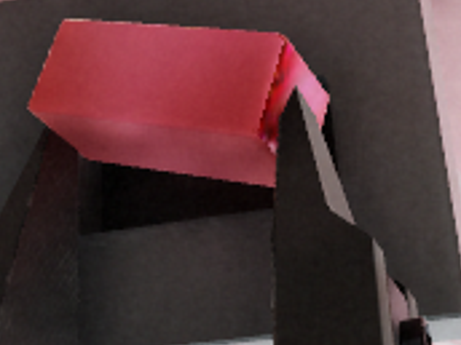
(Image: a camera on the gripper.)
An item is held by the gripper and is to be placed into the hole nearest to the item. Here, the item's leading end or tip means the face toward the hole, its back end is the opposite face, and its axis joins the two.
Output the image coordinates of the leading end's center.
[205, 130]
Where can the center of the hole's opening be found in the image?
[200, 155]
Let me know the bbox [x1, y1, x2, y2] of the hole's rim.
[73, 74, 341, 236]
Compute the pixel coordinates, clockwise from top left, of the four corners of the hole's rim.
[73, 116], [327, 74], [341, 198], [73, 236]
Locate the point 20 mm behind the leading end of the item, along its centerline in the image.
[147, 72]
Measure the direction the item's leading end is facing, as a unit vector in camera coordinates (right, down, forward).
[0.37, 0.50, 0.78]
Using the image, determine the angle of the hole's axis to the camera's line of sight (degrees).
24 degrees
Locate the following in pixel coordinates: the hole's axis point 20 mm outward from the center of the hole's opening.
[158, 118]
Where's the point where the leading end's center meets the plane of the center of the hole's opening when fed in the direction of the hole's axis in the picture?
[217, 142]
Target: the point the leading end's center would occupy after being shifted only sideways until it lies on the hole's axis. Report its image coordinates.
[187, 143]
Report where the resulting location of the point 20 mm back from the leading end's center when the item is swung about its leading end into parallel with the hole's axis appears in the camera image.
[162, 88]
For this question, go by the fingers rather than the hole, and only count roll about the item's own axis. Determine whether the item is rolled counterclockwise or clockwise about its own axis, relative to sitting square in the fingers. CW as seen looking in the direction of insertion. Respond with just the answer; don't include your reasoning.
clockwise
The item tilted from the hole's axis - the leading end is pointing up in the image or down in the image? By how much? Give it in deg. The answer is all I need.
down, 8 degrees
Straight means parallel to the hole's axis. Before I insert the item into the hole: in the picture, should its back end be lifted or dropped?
Dropped
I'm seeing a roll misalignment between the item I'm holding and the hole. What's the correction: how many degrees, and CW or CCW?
19° CCW
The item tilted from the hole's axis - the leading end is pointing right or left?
right
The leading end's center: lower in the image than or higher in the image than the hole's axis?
higher
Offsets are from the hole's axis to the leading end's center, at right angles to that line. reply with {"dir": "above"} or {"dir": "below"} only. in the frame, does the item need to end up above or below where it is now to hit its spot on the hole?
{"dir": "below"}
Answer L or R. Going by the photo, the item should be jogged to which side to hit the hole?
L
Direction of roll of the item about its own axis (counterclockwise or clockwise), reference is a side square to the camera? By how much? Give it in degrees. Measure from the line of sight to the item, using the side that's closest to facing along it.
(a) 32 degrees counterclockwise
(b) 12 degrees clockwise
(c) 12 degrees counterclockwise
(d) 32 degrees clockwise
a
